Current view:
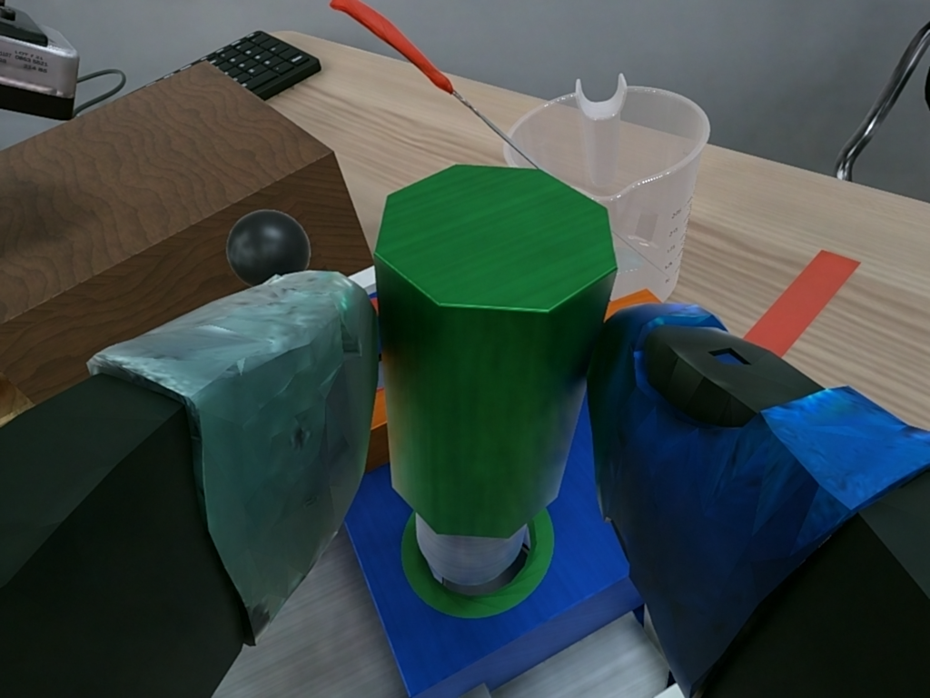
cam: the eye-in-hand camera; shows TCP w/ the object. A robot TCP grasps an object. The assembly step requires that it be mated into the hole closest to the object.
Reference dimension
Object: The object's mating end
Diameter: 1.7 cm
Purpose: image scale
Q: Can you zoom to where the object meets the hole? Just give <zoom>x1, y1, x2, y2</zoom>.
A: <zoom>220, 228, 690, 698</zoom>
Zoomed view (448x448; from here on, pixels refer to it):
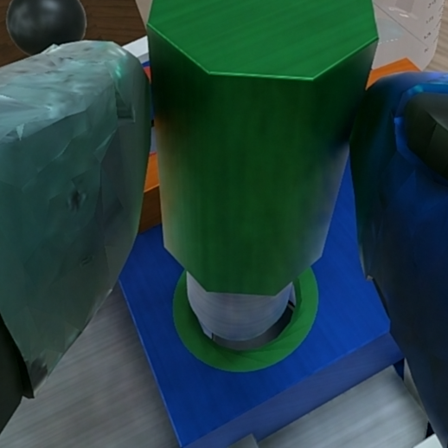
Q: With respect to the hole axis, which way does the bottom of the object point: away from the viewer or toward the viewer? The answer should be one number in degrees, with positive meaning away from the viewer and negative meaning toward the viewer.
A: 4
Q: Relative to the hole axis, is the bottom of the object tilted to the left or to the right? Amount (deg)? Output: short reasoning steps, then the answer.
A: Bottom at (237,300)
50 mm back along its center line: (255,96)
If it were straight, that would be at (160,100)
The difference has a component of 89.4 px to the right
At about 8.69 px/mm, that's 89.4 / 8.69 = 10.3 mm
Its top leans asin(10.3 / 50) = 12° that way, so its bottom points to the left
Final answer: left, 12°
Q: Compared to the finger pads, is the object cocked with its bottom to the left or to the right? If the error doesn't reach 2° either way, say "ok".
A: ok
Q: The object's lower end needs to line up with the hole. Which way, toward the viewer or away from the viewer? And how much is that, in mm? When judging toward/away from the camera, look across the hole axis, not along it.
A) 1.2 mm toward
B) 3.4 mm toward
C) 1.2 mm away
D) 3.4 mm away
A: D
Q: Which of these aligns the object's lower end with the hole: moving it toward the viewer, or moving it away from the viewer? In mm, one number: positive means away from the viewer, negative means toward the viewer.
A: 3.4
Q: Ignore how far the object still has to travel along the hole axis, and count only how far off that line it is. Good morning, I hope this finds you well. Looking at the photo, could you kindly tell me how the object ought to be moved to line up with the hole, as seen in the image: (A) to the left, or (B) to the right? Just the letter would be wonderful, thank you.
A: B
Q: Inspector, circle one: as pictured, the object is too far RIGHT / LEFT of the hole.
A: Left
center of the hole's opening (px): (244,297)
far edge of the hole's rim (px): (227,253)
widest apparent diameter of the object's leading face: 87 px
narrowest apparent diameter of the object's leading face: 81 px
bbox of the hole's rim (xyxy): [192, 250, 297, 350]
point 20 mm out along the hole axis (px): (223,239)
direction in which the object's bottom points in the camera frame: [-0.04, 0.68, 0.73]
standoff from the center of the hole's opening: 6.1 mm
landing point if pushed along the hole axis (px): (243,316)
